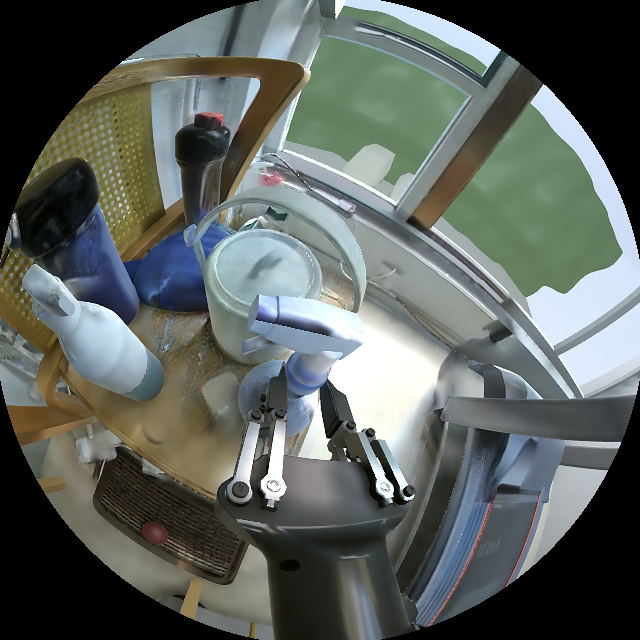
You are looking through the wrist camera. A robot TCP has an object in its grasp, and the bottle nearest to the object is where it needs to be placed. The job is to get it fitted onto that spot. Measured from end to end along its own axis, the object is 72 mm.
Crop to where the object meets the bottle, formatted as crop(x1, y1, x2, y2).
crop(240, 290, 370, 420)
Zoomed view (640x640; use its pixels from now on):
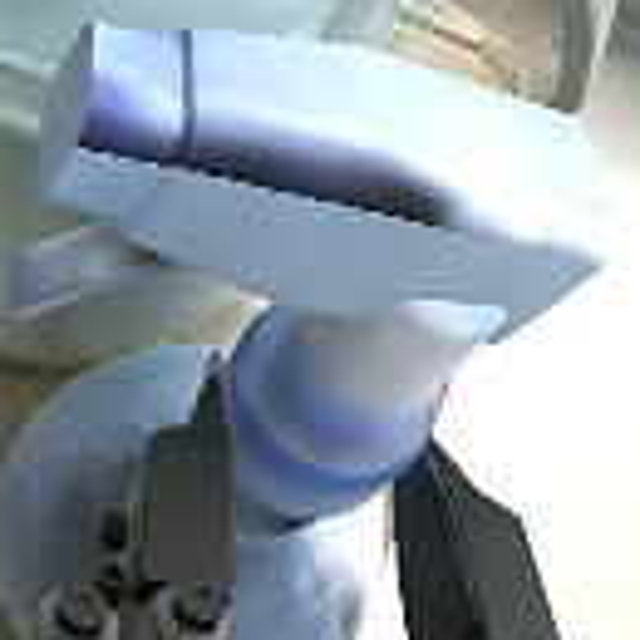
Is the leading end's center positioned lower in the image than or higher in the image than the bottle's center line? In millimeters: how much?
higher, 5 mm
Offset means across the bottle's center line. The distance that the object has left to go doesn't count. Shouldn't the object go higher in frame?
No
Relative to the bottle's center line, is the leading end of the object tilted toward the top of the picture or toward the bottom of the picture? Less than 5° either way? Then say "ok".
down
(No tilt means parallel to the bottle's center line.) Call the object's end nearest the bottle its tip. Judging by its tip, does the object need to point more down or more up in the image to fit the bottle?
up
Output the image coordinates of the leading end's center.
(303, 424)
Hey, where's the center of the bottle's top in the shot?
(264, 460)
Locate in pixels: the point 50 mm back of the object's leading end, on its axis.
(439, 261)
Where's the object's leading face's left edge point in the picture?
(206, 410)
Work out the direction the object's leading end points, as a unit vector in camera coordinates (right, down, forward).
[-0.40, 0.60, 0.69]
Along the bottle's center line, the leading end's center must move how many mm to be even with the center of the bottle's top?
Hard to tell at this size: roughly 0 to 8 mm. A closer look would help.
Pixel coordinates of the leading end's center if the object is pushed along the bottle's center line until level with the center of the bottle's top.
(296, 432)
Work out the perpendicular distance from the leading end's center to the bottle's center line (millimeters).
7 mm
